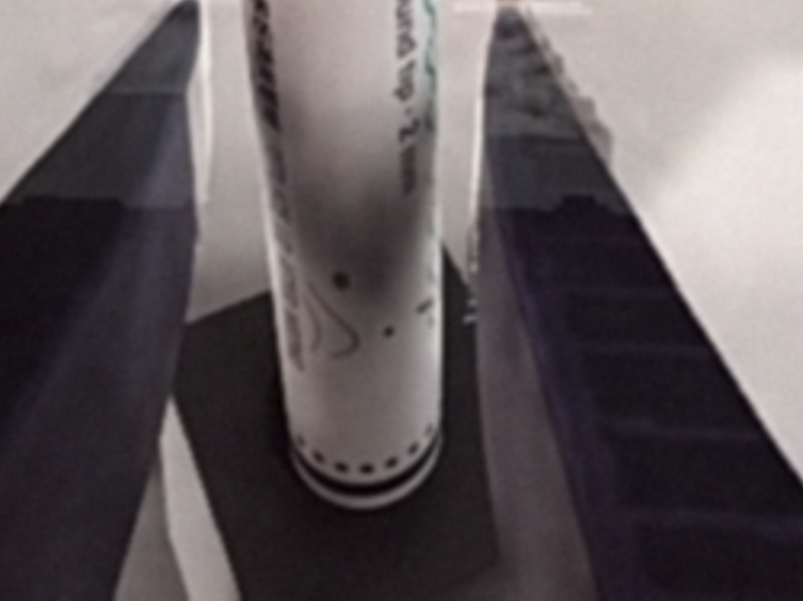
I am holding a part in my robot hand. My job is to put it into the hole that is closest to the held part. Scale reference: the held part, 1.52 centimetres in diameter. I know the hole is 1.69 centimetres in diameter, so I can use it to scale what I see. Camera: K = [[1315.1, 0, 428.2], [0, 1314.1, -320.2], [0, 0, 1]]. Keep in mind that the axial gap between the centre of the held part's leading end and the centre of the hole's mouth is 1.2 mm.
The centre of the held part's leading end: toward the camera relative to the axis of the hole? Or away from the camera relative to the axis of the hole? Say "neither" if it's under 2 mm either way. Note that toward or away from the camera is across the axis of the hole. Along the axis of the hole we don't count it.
toward
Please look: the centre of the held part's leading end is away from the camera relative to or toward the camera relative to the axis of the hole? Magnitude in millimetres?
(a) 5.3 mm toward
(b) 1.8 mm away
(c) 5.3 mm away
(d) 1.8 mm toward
a
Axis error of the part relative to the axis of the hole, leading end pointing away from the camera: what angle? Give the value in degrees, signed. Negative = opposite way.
1
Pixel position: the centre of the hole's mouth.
(342, 409)
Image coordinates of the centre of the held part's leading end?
(367, 454)
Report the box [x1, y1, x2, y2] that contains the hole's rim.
[263, 335, 421, 491]
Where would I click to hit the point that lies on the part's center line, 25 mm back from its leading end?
(358, 309)
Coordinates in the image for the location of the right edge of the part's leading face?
(428, 453)
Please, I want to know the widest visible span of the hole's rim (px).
160
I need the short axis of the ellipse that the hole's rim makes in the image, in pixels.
154
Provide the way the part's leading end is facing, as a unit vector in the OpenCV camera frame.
[0.01, 0.85, 0.53]
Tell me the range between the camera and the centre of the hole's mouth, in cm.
16.1 cm
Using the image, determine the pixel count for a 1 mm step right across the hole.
9.4
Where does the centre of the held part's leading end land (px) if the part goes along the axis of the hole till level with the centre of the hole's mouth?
(366, 460)
